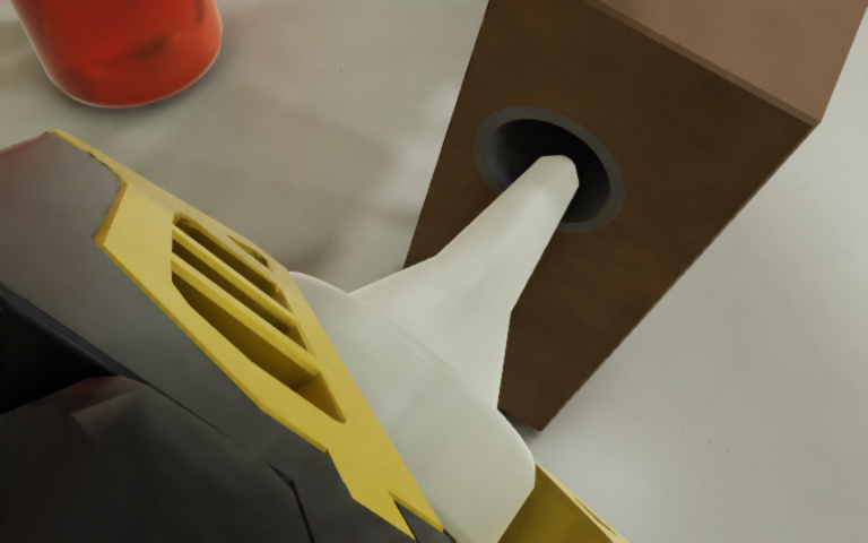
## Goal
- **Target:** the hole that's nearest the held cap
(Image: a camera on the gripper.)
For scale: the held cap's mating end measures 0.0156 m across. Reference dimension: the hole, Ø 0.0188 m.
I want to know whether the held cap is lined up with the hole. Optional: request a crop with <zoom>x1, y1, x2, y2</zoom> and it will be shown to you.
<zoom>330, 0, 780, 450</zoom>
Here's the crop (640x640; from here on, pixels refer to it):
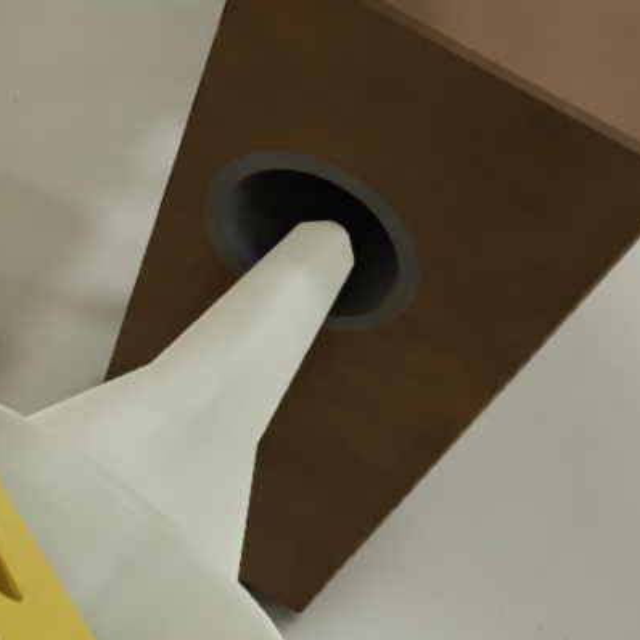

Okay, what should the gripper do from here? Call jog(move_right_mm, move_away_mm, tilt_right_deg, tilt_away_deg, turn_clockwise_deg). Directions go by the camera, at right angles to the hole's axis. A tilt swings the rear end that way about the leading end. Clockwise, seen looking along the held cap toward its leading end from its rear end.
jog(-1.5, 4.6, 5, -12, 0)

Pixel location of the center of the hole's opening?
(307, 246)

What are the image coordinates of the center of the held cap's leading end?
(335, 232)

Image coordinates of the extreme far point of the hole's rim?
(276, 296)

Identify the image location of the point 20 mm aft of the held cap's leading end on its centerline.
(215, 388)

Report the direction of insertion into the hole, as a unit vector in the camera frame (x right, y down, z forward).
[0.48, -0.71, 0.52]

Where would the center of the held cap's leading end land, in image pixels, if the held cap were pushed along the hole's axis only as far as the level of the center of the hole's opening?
(338, 227)
